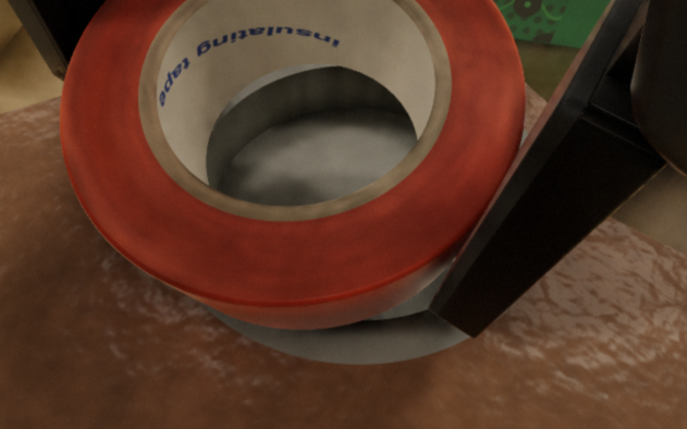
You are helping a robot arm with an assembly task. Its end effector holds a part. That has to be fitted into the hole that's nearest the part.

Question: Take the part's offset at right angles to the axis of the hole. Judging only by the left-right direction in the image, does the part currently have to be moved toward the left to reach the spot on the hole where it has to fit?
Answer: No

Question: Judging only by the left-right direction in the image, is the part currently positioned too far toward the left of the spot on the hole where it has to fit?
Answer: Yes

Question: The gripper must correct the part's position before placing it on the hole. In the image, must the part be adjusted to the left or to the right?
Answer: To the right

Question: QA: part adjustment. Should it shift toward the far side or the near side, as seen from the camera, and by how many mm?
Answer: Far side, 3.5 mm

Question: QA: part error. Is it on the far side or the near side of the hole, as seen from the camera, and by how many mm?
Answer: Near side, 3.5 mm

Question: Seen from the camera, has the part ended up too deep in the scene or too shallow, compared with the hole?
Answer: Too shallow

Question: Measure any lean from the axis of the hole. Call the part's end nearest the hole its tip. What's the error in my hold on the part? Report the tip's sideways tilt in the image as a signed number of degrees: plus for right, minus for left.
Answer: 4°

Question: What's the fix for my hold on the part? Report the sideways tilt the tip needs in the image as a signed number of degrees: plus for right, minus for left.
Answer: -4°

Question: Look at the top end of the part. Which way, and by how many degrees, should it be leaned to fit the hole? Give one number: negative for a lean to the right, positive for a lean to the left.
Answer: -4°

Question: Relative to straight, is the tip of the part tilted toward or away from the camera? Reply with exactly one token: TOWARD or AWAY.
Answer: AWAY

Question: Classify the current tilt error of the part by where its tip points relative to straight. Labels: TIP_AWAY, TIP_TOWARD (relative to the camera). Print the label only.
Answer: TIP_AWAY

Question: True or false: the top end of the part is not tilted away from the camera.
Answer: True
